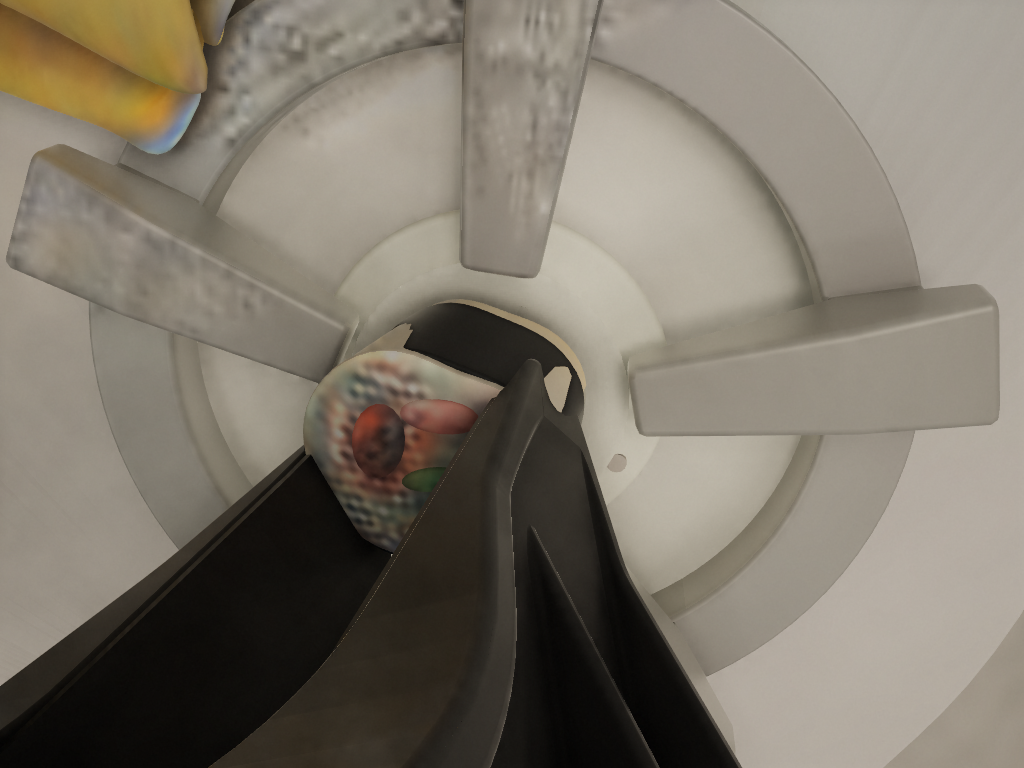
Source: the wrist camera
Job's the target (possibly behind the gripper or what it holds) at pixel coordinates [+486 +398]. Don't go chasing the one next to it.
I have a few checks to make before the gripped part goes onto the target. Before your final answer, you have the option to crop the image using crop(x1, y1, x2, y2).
crop(310, 150, 830, 670)
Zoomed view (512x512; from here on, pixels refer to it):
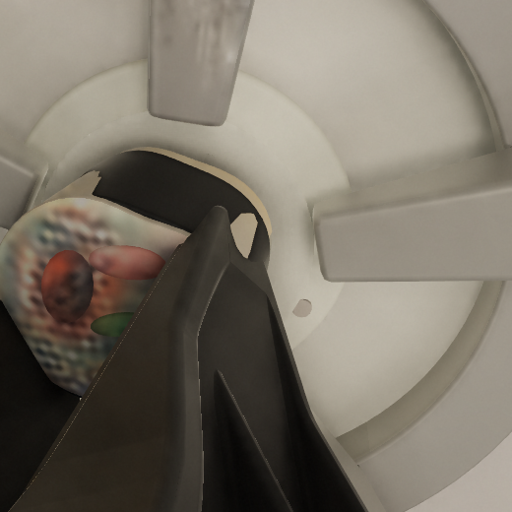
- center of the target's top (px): [174, 244]
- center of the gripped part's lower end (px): [171, 242]
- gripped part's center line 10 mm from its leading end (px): [155, 278]
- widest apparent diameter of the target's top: 277 px
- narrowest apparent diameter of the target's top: 251 px
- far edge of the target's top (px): [136, 357]
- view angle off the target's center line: 26°
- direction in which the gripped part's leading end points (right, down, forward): [0.20, -0.49, 0.85]
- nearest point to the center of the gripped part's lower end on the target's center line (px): [170, 255]
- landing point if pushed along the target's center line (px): [174, 231]
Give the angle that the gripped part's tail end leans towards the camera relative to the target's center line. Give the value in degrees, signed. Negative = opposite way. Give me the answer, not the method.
-7
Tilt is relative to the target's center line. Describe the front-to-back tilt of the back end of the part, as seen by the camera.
Leaning away from the camera
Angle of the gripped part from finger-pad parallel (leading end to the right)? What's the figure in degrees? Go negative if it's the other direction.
0
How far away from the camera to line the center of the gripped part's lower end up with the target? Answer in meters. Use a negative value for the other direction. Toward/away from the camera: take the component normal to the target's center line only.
0.002
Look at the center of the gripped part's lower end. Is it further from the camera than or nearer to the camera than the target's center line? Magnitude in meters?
nearer, 0.002 m
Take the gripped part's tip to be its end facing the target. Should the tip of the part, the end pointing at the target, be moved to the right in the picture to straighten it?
No
